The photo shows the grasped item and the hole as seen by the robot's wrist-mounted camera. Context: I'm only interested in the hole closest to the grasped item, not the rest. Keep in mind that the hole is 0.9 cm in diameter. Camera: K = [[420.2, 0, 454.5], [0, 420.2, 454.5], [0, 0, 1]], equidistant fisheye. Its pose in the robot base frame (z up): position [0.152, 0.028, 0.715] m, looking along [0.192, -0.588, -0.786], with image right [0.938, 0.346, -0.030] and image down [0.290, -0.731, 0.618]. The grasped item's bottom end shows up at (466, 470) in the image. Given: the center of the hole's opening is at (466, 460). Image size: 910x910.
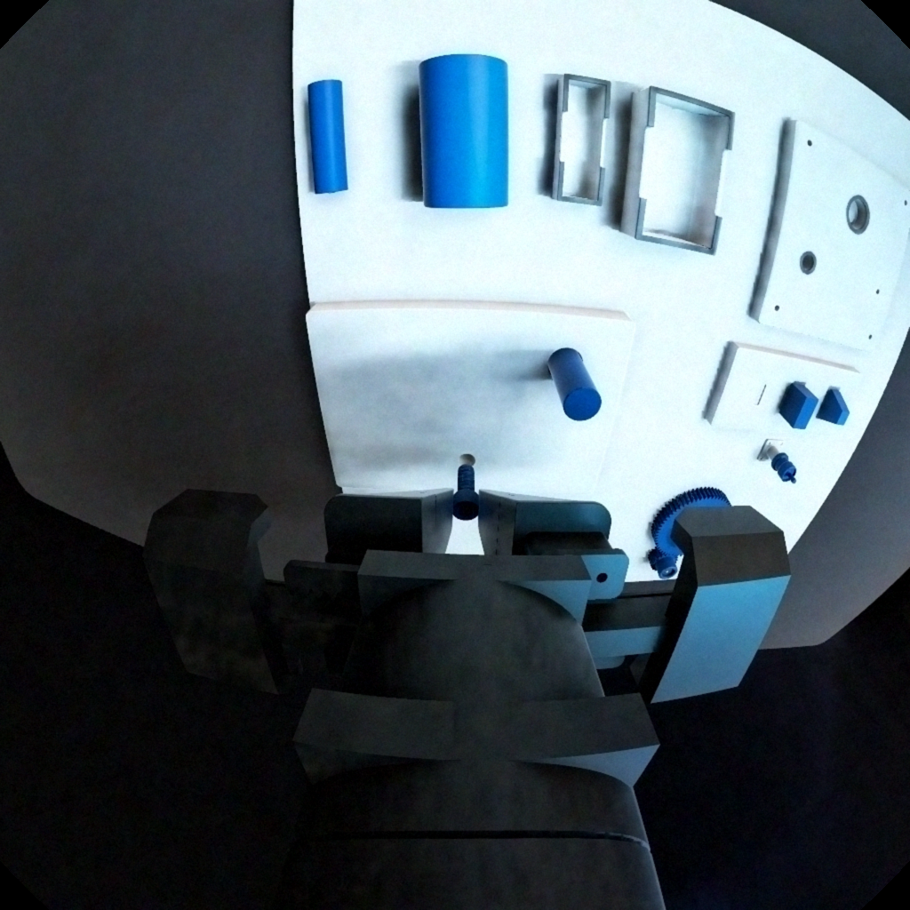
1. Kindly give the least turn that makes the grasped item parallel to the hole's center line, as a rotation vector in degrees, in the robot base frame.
[1, 0, 0]

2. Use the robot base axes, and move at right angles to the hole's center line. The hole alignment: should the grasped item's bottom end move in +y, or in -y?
-y

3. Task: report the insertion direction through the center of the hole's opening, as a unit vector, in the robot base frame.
[0.00, 0.00, -1.00]

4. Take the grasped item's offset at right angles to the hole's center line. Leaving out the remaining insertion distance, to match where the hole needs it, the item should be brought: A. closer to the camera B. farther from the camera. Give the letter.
B

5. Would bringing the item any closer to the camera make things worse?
Yes
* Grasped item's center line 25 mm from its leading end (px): (465, 506)
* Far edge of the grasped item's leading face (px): (466, 476)
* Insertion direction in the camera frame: [0.03, -0.62, 0.79]
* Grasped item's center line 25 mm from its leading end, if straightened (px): (465, 507)
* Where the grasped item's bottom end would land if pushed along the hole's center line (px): (466, 447)
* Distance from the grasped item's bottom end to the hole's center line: 8.8 mm
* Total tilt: 1°
